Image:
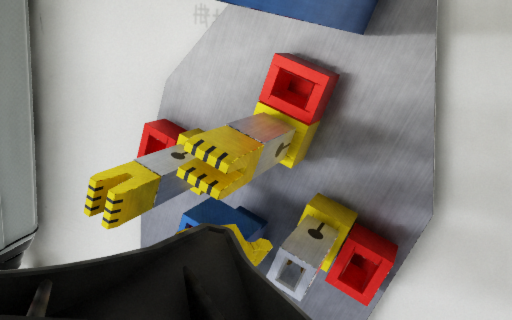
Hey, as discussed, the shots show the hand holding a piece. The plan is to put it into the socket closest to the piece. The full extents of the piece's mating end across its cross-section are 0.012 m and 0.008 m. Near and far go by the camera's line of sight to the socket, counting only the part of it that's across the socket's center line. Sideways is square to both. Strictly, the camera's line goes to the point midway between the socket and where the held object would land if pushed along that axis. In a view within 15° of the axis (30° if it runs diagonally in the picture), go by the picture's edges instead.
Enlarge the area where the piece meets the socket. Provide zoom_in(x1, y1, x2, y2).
zoom_in(200, 180, 330, 310)
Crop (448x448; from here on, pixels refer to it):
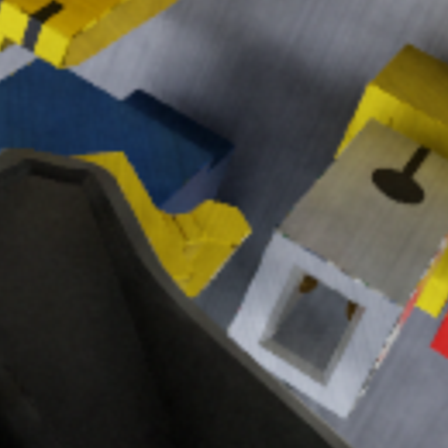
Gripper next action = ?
Tilt the piece's back end 26° right, pivoting on its leading end. Turn it 13° counterclockwise, as seen from its back end. Shift the piece 1.65 cm right and 0.34 cm away from the camera. Then guide it straight in.
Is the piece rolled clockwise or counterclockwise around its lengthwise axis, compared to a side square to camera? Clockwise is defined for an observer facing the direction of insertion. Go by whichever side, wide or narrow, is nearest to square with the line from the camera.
Counterclockwise
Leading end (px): (224, 244)
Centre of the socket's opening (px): (310, 326)
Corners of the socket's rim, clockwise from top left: (296, 268), (361, 308), (323, 382), (261, 342)
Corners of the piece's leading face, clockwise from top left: (235, 202), (255, 233), (212, 286), (194, 255)
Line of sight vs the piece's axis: 46°
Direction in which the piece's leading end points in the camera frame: [0.73, 0.04, 0.69]
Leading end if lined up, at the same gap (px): (301, 338)
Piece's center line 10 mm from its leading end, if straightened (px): (193, 277)
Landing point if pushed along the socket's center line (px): (234, 233)
